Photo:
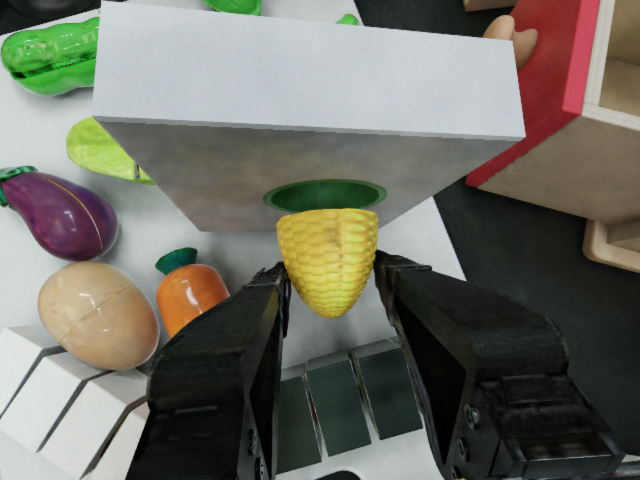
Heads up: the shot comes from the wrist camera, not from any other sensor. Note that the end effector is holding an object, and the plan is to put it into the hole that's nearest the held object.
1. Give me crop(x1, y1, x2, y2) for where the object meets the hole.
crop(240, 130, 430, 320)
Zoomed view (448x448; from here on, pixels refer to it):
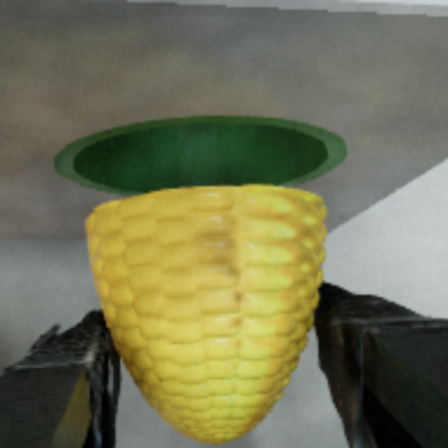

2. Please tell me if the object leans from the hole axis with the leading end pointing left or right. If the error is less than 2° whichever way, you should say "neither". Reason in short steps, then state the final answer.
Leading end at (205, 214)
30 mm back along its center line: (214, 392)
If it were straight, that would be at (211, 392)
The difference has a component of 3.4 px right
At about 6.09 px/mm, that's 3.4 / 6.09 = 0.6 mm
Its back end leans asin(0.6 / 30) = 1° that way, so its leading end points left
Answer: neither

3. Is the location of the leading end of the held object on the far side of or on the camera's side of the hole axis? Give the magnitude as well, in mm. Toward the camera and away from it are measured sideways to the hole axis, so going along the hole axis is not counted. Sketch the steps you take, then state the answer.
Leading end at (205, 214), hole at (200, 163)
Gap along the axis ≈ 7.3 mm
Pushed straight in, it lands at (203, 172)
Its miss has a component of 8.9 px away from the camera
Scale that way ≈ 1.65 px/mm
Offset = 8.9 / 1.65 = 5.4 mm
Answer: Far side, 5.4 mm

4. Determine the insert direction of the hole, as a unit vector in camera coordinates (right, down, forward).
[-0.03, -0.99, 0.17]

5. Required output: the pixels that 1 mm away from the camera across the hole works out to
1.7

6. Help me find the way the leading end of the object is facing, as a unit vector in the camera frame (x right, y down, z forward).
[-0.05, -0.98, 0.17]

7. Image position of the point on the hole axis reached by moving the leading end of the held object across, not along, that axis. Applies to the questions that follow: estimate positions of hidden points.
(201, 206)
